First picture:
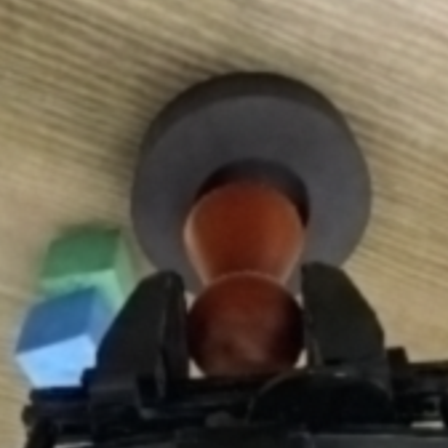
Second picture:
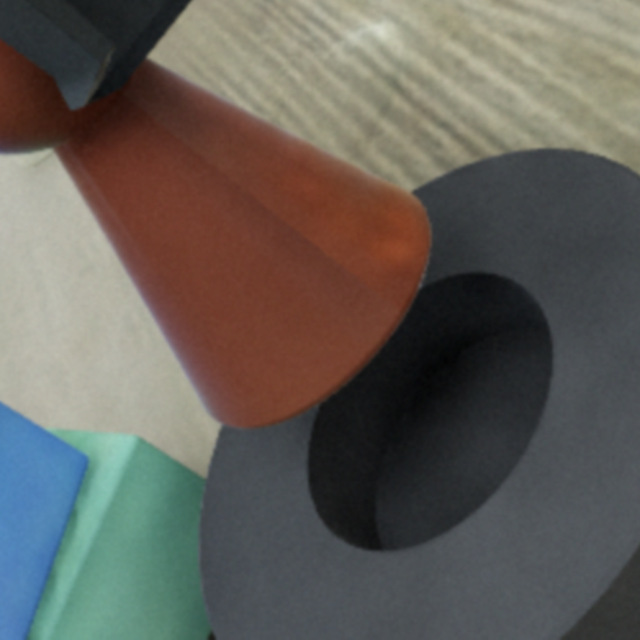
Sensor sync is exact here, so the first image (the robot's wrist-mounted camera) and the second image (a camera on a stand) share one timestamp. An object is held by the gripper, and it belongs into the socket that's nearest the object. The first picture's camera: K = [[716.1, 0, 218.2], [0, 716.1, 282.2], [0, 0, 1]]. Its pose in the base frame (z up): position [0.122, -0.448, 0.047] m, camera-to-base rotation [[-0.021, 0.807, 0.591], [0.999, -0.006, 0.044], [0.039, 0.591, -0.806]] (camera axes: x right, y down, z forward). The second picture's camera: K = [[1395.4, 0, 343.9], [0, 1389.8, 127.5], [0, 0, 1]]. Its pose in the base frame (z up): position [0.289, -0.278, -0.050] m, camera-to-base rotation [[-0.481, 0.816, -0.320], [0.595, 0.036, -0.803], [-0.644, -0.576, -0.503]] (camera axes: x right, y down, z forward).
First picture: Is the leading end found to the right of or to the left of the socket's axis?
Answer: Left
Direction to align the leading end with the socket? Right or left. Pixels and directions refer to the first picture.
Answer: Right
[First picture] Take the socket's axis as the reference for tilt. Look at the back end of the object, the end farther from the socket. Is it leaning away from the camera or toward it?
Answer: Toward it
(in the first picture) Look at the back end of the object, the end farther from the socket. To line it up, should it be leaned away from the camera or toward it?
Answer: Away
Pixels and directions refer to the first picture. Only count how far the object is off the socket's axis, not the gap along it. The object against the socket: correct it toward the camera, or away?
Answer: away
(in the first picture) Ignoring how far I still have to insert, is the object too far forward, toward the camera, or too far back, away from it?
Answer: It's too far forward.
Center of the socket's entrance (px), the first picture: (251, 211)
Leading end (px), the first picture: (243, 236)
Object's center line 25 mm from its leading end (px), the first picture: (244, 273)
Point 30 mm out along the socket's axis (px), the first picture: (258, 258)
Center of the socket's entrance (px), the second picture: (423, 404)
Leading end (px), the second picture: (317, 308)
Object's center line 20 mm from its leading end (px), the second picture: (217, 214)
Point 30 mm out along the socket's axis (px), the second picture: (278, 292)
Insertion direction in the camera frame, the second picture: [0.64, 0.58, 0.50]
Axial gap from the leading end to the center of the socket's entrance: 0.021 m
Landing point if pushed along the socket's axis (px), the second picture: (412, 382)
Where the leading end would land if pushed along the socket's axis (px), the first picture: (239, 205)
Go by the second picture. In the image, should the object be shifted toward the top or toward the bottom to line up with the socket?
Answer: Toward the bottom
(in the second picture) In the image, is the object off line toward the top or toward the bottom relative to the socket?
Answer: Toward the top
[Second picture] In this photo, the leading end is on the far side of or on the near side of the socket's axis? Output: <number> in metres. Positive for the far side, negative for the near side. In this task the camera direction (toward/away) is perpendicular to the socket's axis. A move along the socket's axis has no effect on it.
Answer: 0.005
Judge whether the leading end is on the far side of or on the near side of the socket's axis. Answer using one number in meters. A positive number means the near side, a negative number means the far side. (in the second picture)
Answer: -0.005
